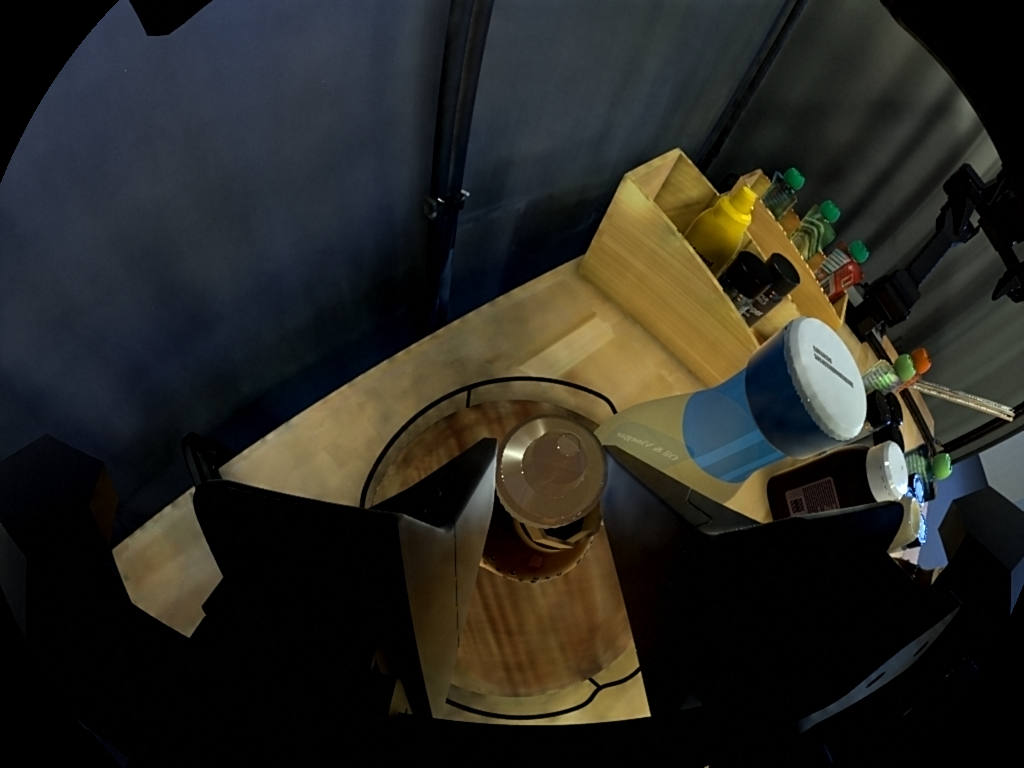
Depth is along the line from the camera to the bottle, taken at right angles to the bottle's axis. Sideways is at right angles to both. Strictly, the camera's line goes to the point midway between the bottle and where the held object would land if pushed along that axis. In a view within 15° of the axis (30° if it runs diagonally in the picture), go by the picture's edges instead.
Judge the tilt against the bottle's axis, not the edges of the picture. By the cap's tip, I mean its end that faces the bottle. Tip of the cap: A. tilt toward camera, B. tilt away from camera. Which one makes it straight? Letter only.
A
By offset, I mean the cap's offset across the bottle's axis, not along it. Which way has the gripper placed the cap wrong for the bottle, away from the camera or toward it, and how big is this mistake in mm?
Toward the camera, 3 mm.
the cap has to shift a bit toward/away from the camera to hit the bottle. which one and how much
away, 3 mm
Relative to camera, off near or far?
Near
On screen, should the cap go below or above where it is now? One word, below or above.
below
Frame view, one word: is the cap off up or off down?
up
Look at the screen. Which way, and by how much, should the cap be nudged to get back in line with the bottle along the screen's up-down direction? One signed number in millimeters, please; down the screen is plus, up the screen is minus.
+11 mm
